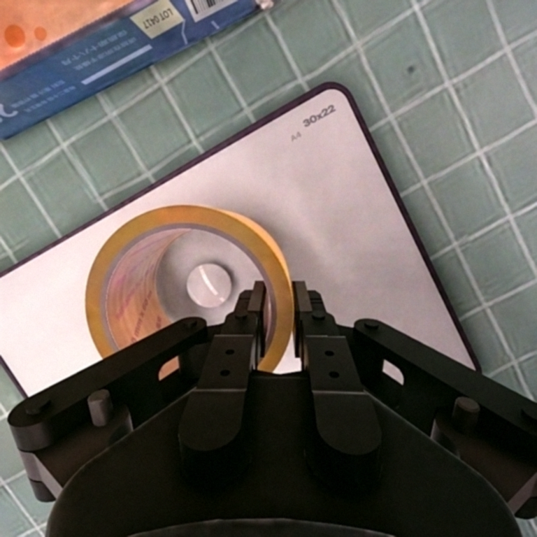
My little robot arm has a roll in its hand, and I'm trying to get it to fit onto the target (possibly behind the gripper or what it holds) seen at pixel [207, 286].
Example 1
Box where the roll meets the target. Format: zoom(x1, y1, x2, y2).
zoom(20, 170, 270, 420)
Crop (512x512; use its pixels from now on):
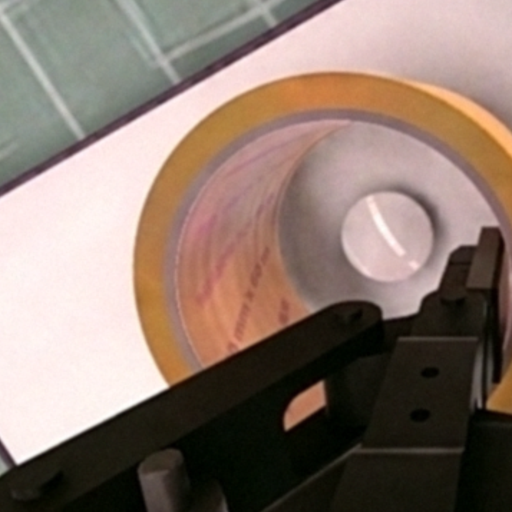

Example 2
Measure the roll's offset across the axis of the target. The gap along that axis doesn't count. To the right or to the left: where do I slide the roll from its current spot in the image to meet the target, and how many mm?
To the left, 4.8 mm

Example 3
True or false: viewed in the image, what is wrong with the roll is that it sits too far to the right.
True

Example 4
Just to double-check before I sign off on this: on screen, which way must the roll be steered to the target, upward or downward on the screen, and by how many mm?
Downward, 0.9 mm
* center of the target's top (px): x=384, y=238
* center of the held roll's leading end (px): x=397, y=237
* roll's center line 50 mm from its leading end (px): x=351, y=284
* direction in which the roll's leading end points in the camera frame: [0.04, -0.16, 0.99]
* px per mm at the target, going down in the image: 3.1
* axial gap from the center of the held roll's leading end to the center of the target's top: 2.7 mm
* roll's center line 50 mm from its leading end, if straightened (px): x=351, y=282
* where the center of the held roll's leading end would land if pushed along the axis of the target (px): x=399, y=236
